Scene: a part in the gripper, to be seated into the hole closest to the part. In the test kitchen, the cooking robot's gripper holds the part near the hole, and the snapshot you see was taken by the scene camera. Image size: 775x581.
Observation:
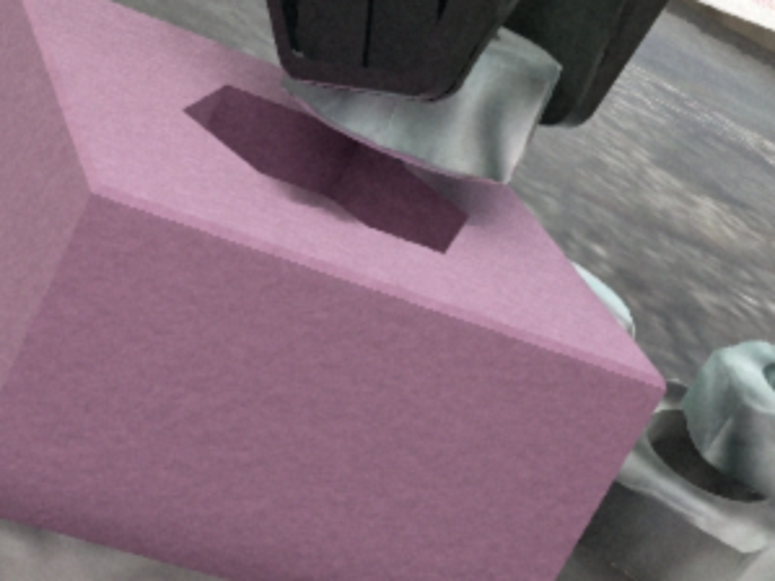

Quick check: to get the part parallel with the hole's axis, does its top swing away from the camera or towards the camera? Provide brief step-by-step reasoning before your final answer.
If it were straight, the part would be seen about 76° from end-on
It's seen about 79° from end-on
Its top leans 79 - 76 = 3° away from the camera, so its leading end points towards the camera
So: Towards
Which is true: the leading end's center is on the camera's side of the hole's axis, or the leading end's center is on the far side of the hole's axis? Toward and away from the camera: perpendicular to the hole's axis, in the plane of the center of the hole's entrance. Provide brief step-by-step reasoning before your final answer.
Leading end at (399, 134), hole at (330, 165)
Gap along the axis ≈ 2.7 mm
Pushed straight in, it lands at (384, 164)
Its miss has a component of 24.8 px away from the camera
Scale that way ≈ 3.32 px/mm
Offset = 24.8 / 3.32 = 7.5 mm
So: Far side
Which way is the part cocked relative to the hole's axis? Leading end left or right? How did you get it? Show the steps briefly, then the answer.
Leading end at (399, 134)
10 mm back along its center line: (448, 17)
If it were straight, that would be at (457, 22)
The difference has a component of 10.6 px left
At about 12.91 px/mm, that's 10.6 / 12.91 = 0.8 mm
Its top leans asin(0.8 / 10) = 5° that way, so its leading end points right
So: Right
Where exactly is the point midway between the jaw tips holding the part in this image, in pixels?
(427, 73)
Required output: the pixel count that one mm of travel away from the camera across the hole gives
3.5
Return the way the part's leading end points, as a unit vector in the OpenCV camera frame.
[-0.37, 0.89, 0.27]
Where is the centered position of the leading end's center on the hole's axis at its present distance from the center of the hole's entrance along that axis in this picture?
(346, 133)
